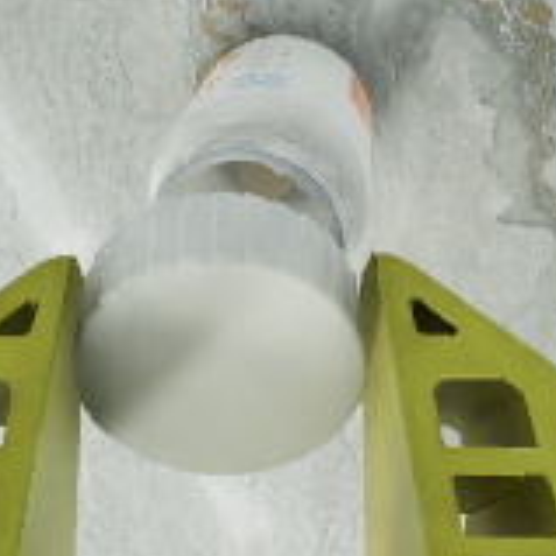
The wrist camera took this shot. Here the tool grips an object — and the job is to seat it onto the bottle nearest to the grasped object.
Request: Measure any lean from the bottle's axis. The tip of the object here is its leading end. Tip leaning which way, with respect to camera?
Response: Toward the camera.
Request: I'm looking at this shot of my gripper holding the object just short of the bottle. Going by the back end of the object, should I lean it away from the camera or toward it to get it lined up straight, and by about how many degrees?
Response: Toward the camera, 9.0°
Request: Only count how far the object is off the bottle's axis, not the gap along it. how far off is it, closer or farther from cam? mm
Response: closer, 1.9 mm
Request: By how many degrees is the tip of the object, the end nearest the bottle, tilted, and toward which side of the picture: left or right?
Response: 11.0° to the left
